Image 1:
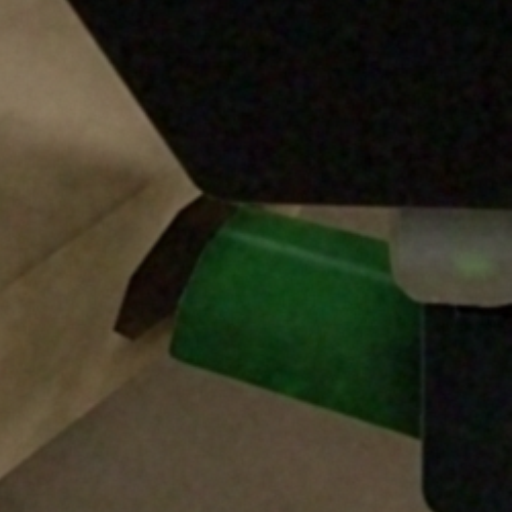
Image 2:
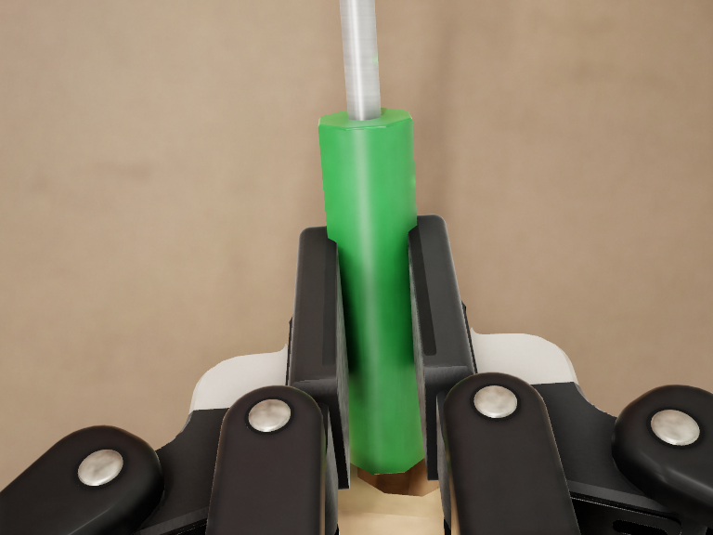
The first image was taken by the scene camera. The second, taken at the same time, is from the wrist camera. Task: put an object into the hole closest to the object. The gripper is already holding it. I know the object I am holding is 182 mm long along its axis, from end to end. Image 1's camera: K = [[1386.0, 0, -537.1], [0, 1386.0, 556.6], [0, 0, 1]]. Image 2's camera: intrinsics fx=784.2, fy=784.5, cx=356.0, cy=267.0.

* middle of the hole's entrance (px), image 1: [178, 262]
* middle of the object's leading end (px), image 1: [208, 285]
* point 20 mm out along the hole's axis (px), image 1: [394, 378]
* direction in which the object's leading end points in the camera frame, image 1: [-0.71, -0.41, 0.58]
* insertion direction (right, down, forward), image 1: [-0.60, -0.59, 0.54]
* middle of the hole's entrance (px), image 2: [400, 471]
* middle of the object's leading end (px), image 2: [386, 450]
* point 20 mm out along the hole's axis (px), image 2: [414, 366]
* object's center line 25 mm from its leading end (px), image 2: [378, 325]
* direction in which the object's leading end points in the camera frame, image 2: [0.07, 0.92, 0.38]
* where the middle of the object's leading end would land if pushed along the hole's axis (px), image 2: [385, 461]
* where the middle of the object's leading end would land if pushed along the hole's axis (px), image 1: [187, 274]
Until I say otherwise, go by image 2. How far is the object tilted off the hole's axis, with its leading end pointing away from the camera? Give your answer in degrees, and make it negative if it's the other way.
8
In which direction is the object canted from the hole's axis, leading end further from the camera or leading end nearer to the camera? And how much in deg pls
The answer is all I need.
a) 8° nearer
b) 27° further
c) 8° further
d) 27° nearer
c
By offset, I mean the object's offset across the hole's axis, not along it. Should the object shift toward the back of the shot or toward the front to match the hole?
Toward the front
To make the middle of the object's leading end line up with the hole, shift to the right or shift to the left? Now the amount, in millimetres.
2.9 mm right
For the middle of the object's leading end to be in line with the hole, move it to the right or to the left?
right
